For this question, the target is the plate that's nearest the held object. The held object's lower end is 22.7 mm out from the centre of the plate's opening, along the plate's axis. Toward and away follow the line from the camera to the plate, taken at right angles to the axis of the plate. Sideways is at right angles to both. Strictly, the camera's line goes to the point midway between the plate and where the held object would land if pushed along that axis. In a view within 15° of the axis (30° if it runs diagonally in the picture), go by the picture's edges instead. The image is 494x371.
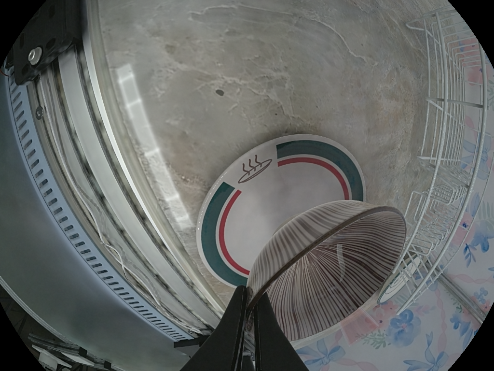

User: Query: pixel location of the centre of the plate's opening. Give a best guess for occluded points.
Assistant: [295, 233]
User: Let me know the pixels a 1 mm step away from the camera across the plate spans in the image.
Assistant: 0.7
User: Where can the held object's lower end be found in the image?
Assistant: [298, 238]
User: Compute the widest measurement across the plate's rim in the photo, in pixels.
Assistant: 177
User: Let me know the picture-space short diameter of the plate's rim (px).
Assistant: 132
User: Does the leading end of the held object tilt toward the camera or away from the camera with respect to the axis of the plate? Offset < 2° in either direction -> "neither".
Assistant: neither
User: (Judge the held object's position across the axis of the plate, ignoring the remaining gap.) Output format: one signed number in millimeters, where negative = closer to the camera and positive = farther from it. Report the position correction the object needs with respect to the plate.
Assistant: 17
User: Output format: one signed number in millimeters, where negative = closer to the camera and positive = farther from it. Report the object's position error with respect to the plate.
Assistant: -17
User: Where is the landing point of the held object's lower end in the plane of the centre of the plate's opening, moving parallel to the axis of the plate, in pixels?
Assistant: [286, 222]
